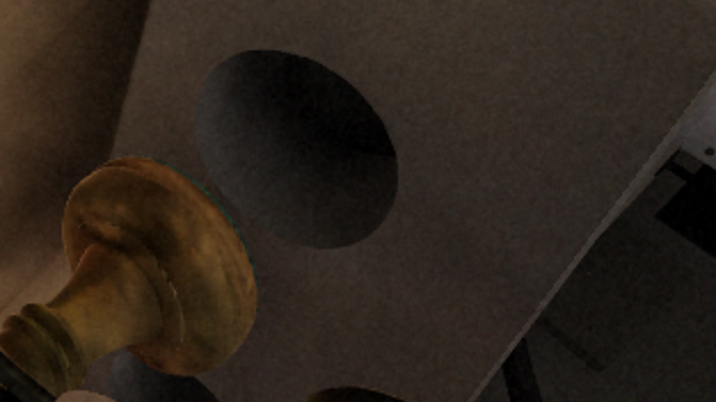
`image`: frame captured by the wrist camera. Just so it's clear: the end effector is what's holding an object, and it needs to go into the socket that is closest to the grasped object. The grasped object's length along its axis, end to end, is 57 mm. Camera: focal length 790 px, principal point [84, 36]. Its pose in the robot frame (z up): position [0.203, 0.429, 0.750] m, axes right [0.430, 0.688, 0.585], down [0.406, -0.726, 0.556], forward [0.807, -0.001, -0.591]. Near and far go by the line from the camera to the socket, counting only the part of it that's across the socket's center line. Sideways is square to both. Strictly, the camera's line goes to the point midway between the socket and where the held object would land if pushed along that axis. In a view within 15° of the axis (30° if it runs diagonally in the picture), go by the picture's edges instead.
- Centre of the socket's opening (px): [286, 151]
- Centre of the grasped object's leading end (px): [174, 248]
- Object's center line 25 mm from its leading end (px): [53, 342]
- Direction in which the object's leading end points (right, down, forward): [0.70, -0.32, 0.64]
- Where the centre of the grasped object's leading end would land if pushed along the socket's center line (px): [239, 185]

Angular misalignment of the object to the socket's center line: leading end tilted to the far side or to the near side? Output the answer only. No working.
Near side

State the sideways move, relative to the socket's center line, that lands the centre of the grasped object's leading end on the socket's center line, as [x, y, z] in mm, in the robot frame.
[-7.0, 9.2, 4.5]

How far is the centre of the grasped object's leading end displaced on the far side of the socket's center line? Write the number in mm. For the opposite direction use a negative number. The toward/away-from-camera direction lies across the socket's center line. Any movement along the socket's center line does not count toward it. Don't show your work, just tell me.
12.3

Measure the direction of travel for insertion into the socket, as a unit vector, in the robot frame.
[0.71, 0.66, -0.24]

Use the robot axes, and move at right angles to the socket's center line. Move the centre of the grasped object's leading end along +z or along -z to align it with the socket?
+z

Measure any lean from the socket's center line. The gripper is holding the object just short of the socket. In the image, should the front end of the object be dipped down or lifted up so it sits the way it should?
up

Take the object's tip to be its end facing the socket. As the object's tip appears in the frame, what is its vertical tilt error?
Tip tilted down

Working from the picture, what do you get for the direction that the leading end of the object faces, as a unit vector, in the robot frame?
[0.69, 0.71, -0.14]
